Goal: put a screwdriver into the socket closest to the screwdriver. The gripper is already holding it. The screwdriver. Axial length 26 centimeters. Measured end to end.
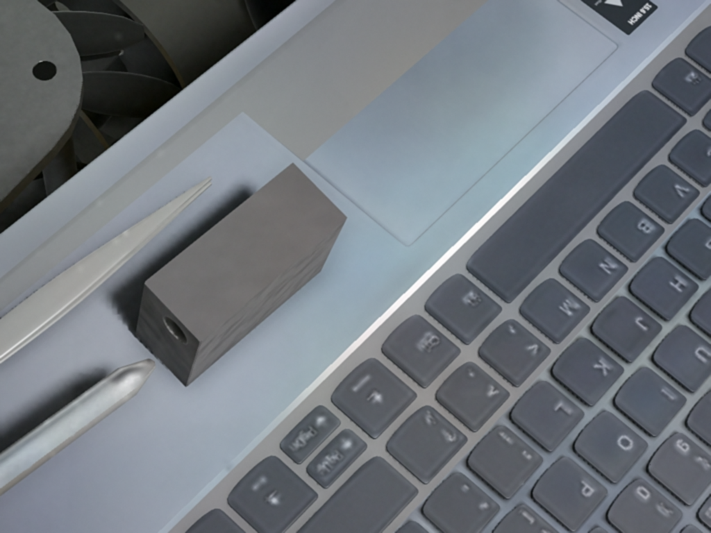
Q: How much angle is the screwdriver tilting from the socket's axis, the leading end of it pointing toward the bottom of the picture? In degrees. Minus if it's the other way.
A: 4
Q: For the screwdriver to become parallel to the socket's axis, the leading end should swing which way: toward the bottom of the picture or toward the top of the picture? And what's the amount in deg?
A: 4° up
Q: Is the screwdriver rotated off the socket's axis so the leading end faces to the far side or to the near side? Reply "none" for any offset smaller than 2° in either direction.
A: Far side
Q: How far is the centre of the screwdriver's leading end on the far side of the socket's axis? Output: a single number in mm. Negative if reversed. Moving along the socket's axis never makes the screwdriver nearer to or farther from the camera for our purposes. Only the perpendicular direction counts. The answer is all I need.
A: -9.8
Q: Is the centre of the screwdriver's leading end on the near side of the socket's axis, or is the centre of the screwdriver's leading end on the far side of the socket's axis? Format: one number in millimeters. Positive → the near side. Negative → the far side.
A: 9.8
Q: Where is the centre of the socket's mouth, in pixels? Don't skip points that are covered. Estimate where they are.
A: (175,330)
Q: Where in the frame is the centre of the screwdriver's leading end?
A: (154,361)
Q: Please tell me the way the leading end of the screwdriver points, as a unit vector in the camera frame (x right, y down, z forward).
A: [0.65, -0.50, 0.57]
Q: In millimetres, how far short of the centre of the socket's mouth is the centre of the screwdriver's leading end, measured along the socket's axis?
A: 11.8 mm
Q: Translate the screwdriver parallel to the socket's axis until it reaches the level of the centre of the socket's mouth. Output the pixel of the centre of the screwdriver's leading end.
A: (190,330)
